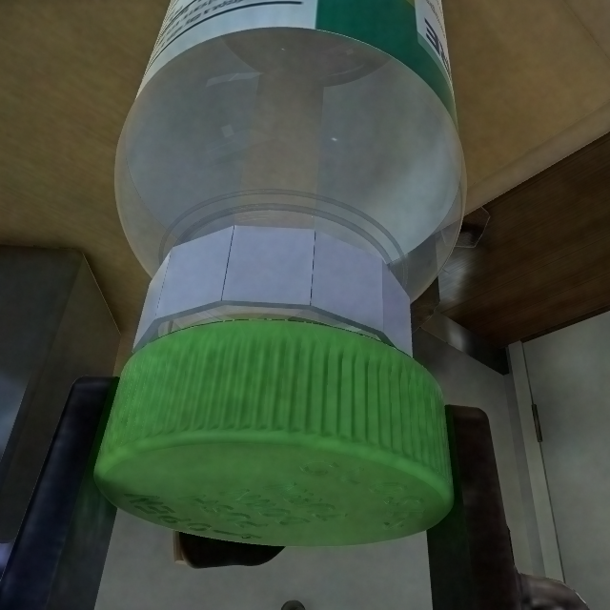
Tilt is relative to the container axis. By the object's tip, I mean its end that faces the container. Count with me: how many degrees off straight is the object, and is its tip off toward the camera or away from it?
2.4 degrees, away from the camera.
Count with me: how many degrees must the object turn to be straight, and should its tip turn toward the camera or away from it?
2.4 degrees, toward the camera.
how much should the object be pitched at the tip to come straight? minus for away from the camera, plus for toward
+2.4°
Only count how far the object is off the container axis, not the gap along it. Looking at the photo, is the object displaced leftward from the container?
No
